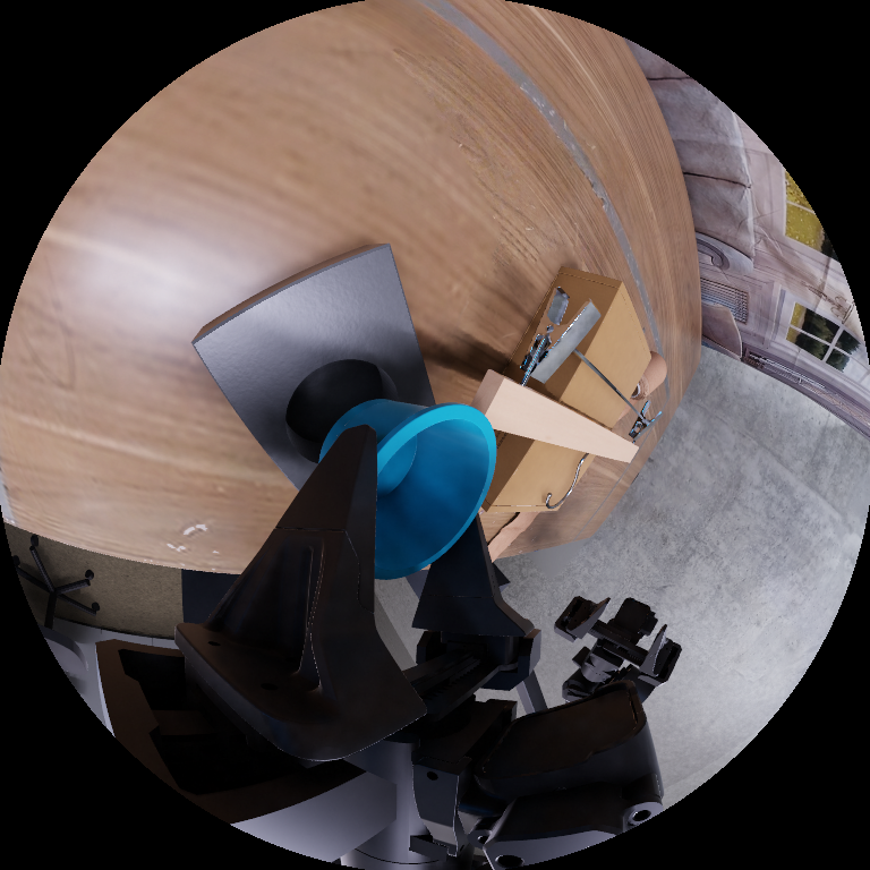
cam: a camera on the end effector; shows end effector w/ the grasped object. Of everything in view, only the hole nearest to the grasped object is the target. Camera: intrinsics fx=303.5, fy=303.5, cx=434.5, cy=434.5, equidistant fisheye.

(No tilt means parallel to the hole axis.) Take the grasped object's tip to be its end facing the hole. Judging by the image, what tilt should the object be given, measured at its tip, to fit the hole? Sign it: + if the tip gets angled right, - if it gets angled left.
13°
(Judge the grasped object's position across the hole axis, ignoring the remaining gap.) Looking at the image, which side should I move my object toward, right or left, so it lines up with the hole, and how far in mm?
Left, 1 mm
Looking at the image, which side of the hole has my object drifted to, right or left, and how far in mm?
Right, 1 mm
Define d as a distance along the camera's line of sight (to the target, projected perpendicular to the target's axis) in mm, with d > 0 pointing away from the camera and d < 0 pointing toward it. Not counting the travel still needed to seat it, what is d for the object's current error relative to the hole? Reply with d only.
6
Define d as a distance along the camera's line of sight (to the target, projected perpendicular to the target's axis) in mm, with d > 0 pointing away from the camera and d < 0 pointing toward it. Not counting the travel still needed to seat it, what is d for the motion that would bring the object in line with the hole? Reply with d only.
-6
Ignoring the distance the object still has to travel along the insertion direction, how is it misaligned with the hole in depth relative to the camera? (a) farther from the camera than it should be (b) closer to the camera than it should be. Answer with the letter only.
a
